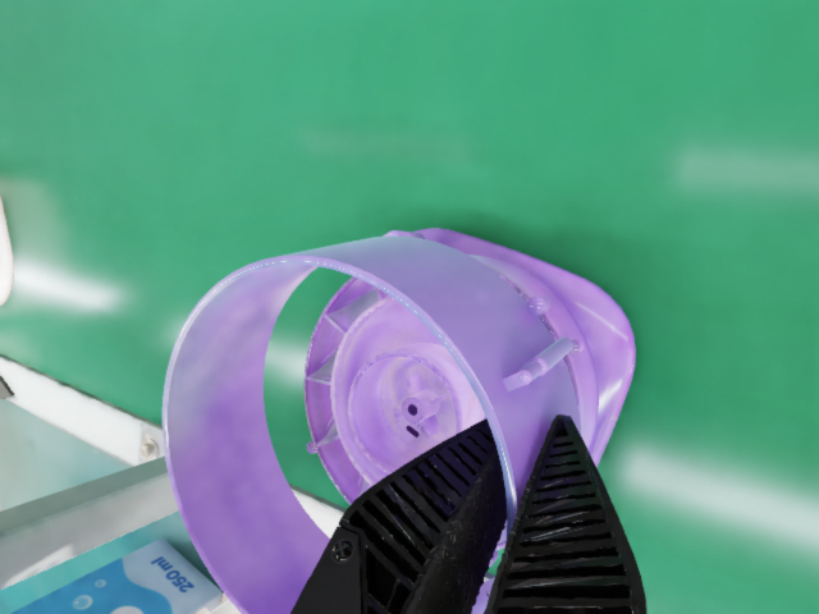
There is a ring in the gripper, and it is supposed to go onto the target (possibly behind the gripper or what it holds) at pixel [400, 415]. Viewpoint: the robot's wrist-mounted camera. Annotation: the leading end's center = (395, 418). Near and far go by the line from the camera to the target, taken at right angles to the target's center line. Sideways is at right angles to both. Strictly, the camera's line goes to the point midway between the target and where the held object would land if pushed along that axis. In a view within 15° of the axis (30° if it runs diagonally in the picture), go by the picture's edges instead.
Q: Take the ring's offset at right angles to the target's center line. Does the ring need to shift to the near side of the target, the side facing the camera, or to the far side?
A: far

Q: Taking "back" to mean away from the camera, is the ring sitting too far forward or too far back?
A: too far forward

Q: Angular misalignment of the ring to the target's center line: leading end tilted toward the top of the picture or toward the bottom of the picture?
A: up

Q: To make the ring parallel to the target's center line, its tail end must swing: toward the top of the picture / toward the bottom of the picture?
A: up
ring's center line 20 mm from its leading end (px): (364, 436)
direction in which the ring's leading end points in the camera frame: [0.48, -0.12, 0.87]
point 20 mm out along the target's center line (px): (372, 429)
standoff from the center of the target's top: 16.5 mm
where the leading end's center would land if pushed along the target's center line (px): (417, 407)
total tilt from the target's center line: 3 deg
